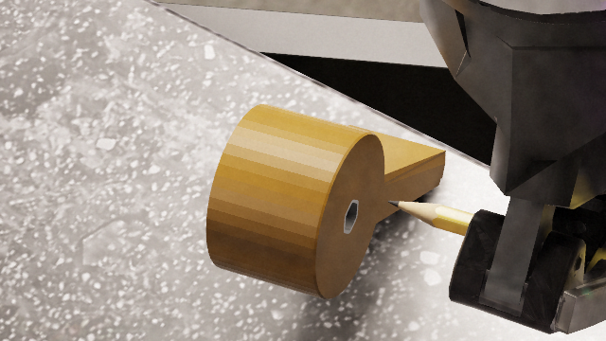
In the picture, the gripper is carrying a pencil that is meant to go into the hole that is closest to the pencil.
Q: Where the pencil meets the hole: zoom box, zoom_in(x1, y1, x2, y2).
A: zoom_in(310, 100, 490, 280)
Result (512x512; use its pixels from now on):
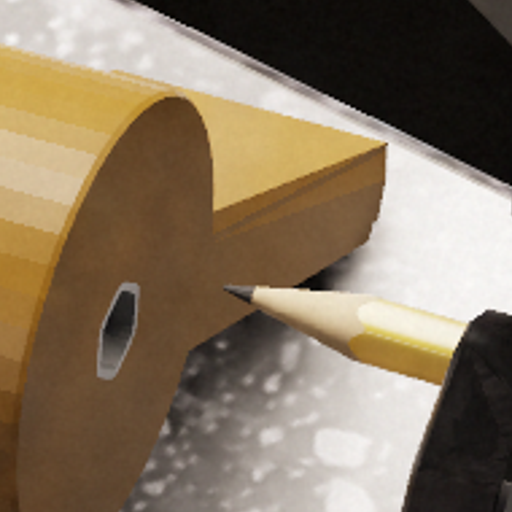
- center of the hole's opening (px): (118, 330)
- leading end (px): (224, 287)
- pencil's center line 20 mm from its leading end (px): (406, 340)
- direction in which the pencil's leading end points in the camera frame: [-0.90, -0.26, 0.35]
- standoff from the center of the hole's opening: 9.6 mm
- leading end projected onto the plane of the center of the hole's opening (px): (136, 262)
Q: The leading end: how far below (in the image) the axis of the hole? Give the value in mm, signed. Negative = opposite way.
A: -7.1
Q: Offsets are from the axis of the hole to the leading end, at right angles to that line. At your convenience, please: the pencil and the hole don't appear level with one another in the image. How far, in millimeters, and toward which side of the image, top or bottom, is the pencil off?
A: Toward the top, 7.1 mm
